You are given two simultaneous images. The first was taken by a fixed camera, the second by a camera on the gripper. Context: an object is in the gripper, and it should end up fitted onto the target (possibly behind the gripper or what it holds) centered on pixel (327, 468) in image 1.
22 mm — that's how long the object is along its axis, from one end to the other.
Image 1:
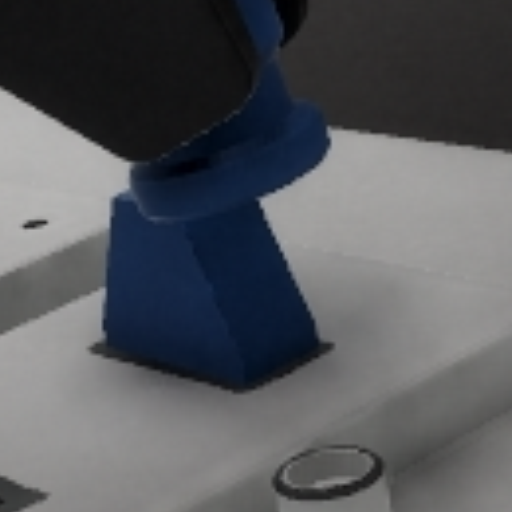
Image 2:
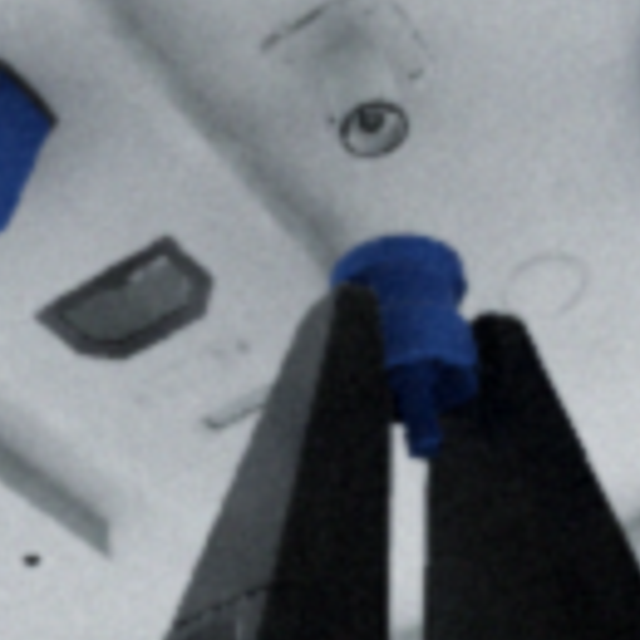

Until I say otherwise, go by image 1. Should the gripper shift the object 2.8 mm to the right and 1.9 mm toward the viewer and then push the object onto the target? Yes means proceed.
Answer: No. Tilt the object's back end 10° to the right and 3° toward the viewer, pivoting on its leading end. Then make that move, and guide it straight on.
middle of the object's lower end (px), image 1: [237, 181]
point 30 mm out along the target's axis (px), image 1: [259, 86]
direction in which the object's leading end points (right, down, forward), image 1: [0.35, 0.90, 0.26]
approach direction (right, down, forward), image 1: [0.19, 0.93, 0.32]
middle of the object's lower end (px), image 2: [395, 274]
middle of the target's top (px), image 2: [375, 131]
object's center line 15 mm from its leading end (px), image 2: [415, 390]
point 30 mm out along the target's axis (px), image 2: [432, 300]
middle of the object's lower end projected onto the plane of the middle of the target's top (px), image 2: [356, 150]
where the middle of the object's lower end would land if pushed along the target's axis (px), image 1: [289, 464]
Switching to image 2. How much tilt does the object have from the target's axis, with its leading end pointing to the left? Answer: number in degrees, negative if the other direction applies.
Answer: -6
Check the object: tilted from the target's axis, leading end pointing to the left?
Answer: no
